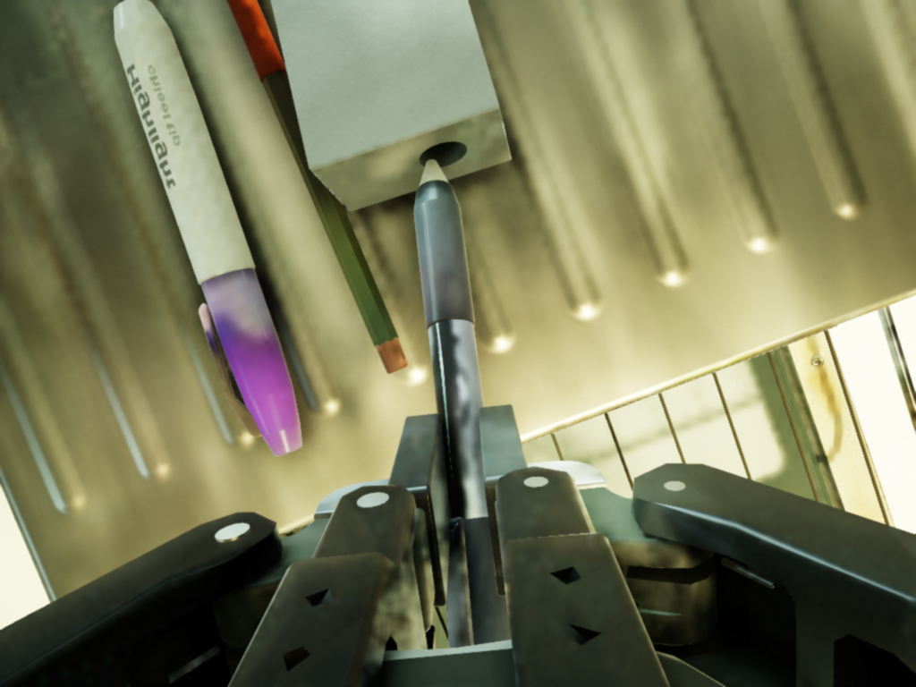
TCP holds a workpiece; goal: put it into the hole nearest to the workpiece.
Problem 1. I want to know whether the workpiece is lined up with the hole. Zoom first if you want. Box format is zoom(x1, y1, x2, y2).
zoom(330, 80, 570, 320)
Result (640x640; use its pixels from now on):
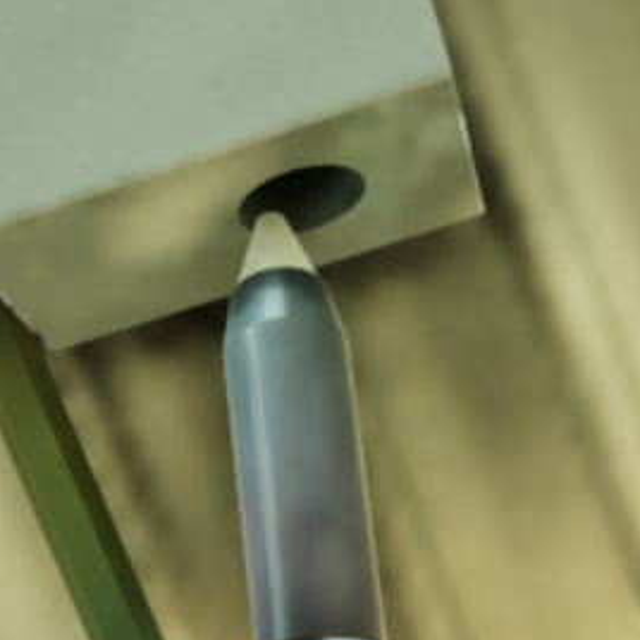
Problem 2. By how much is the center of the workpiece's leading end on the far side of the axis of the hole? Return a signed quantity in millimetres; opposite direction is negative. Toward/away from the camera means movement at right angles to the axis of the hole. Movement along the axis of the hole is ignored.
0.5
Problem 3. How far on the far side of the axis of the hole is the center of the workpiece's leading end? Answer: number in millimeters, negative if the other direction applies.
0.5
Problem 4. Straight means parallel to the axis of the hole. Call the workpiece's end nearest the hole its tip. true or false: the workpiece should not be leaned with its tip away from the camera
true
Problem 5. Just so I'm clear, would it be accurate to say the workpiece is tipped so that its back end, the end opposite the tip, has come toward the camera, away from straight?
Yes
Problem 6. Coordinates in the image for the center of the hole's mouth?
x=301, y=200
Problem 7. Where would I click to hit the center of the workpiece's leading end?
x=270, y=218
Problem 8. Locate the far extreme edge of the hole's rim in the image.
x=309, y=229
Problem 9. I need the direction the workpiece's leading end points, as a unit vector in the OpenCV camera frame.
[-0.11, -0.93, 0.34]
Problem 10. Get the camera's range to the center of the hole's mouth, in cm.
17.4 cm
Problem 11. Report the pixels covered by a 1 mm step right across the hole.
11.0
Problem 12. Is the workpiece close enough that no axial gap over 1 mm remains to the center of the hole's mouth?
Yes
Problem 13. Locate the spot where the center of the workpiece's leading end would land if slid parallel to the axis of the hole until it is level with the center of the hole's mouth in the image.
x=268, y=212
